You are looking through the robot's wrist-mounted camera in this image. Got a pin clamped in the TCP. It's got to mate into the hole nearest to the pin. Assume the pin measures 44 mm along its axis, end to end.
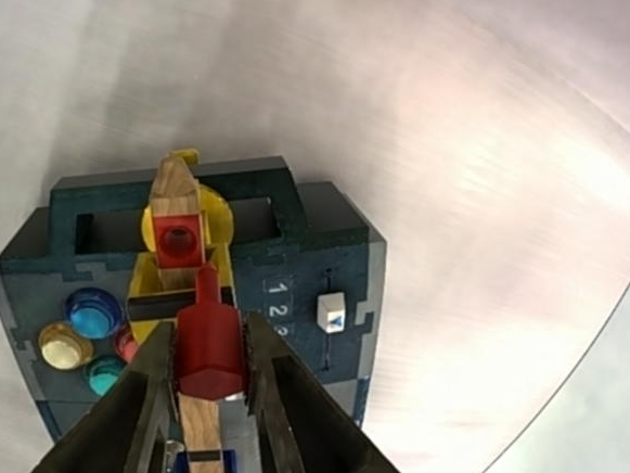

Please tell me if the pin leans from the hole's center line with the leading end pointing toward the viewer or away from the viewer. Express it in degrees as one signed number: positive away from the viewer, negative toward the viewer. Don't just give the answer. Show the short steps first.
Leading end at (207, 264)
30 mm back along its center line: (209, 341)
If it were straight, that would be at (209, 321)
The difference has a component of 22.4 px away from the viewer
At about 2.92 px/mm, that's 22.4 / 2.92 = 7.7 mm
Its back end leans asin(7.7 / 30) = 15° that way, so its leading end points toward the viewer
Answer: -15
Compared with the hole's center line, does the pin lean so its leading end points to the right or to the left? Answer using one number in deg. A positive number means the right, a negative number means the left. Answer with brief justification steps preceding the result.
Leading end at (207, 264)
30 mm back along its center line: (209, 341)
If it were straight, that would be at (209, 321)
The difference has a component of 1.3 px to the right
At about 3.83 px/mm, that's 1.3 / 3.83 = 0.3 mm
Its back end leans asin(0.3 / 30) = 1° that way, so its leading end points to the left
Answer: -1
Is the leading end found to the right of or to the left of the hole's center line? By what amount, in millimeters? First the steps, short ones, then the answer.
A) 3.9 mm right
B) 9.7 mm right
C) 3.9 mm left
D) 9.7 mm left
Leading end at (207, 264), hole at (178, 242)
Gap along the axis ≈ 10.7 mm
Pushed straight in, it lands at (206, 248)
Its miss has a component of 28.9 px to the right
Scale that way ≈ 2.99 px/mm
Offset = 28.9 / 2.99 = 9.7 mm
Answer: B
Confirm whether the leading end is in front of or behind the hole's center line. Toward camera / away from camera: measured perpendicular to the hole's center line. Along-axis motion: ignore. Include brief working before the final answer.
Leading end at (207, 264), hole at (178, 242)
Gap along the axis ≈ 10.7 mm
Pushed straight in, it lands at (206, 248)
Its miss has a component of 5.3 px away from the viewer
Scale that way ≈ 2.63 px/mm
Offset = 5.3 / 2.63 = 2.0 mm
Answer: behind
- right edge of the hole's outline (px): (195, 243)
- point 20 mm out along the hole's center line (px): (175, 273)
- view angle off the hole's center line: 27°
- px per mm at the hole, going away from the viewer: 2.6
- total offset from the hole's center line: 9.9 mm
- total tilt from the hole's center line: 15°
